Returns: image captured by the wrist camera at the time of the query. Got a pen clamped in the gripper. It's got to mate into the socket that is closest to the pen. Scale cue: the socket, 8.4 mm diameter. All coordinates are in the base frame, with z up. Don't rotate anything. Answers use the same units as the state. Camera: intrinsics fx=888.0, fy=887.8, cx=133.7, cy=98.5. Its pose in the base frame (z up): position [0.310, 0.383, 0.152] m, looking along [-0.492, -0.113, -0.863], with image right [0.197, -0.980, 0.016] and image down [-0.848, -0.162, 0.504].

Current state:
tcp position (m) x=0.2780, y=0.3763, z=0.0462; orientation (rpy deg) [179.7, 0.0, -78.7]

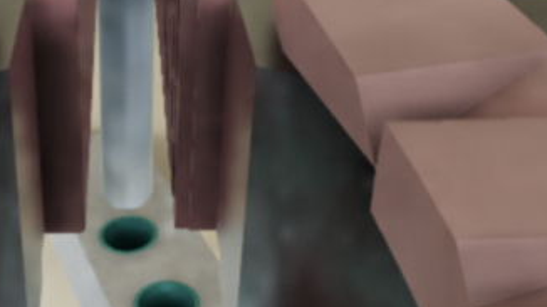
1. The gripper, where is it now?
x=0.2780, y=0.3763, z=0.0462
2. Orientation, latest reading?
[179.7, 0.0, -78.7]
